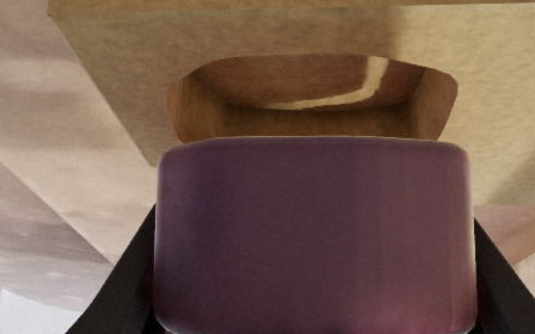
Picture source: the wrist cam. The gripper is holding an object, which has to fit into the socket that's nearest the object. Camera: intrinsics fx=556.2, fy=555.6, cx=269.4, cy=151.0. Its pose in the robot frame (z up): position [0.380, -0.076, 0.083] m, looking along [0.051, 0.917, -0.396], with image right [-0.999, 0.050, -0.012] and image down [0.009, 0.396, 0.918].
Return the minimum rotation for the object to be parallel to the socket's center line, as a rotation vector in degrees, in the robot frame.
[16, 0, 0]
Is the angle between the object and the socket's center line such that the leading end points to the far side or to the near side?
Near side
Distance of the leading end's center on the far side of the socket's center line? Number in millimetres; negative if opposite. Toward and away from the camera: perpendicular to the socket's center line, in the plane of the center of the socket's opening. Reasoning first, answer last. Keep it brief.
Leading end at (315, 156), socket at (313, 131)
Gap along the axis ≈ 8.2 mm
Pushed straight in, it lands at (314, 124)
Its miss has a component of 7.1 px to the near side
Scale that way ≈ 1.84 px/mm
Offset = 7.1 / 1.84 = 3.9 mm
Answer: -3.9
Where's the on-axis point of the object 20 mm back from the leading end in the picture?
(315, 245)
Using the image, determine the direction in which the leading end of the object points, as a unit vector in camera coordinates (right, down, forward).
[0.00, -0.99, 0.13]
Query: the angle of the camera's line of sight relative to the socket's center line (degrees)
65
